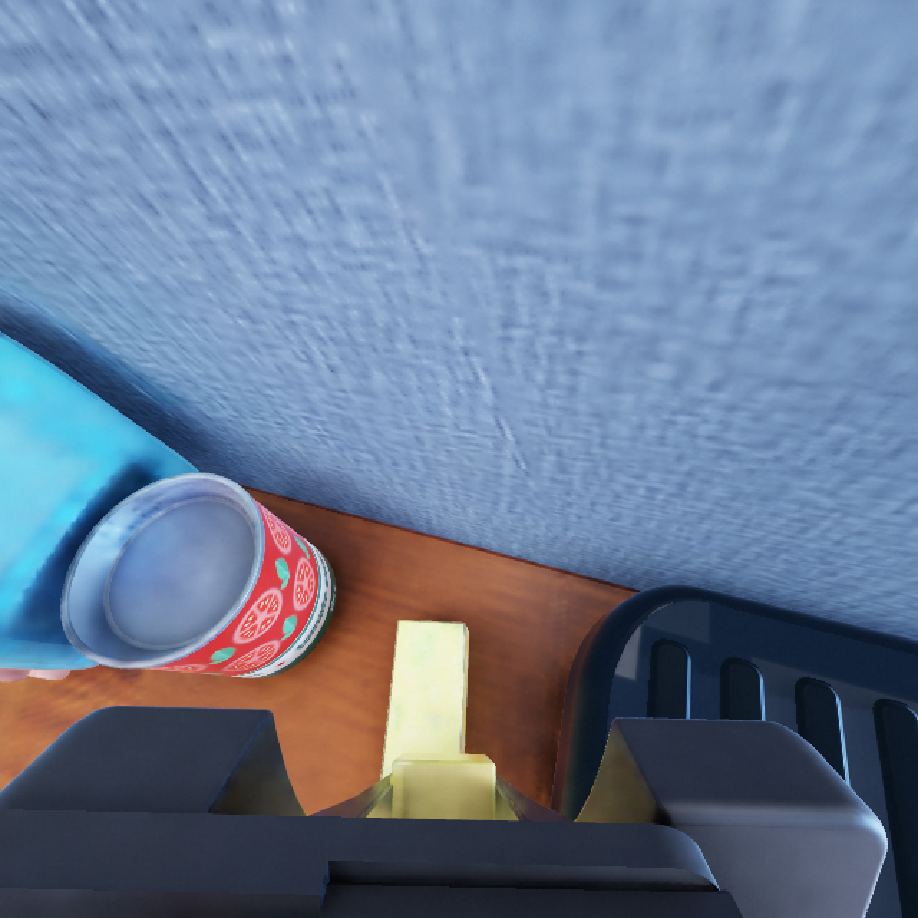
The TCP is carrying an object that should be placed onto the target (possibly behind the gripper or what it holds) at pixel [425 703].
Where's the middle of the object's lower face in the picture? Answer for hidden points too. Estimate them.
(443, 811)
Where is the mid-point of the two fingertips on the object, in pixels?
(440, 786)
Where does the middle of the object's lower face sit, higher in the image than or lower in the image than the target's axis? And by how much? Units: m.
0.0295 m lower
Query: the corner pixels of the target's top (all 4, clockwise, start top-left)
(397, 618), (466, 621), (459, 806), (377, 799)
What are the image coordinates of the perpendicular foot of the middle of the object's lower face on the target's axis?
(418, 704)
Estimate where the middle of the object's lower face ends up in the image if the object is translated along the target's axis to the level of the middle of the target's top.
(448, 799)
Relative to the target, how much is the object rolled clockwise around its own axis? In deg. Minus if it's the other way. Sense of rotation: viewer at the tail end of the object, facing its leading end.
-3
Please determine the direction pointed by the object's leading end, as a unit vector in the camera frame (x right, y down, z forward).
[-0.02, 0.52, 0.85]
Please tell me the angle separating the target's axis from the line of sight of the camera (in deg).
8
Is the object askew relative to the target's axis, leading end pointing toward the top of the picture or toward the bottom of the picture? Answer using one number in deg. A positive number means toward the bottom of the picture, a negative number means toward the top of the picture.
3
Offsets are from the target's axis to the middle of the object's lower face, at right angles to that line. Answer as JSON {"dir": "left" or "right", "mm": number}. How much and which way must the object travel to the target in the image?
{"dir": "left", "mm": 9.4}
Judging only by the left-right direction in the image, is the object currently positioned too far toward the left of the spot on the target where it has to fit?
No
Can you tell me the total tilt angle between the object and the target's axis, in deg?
6
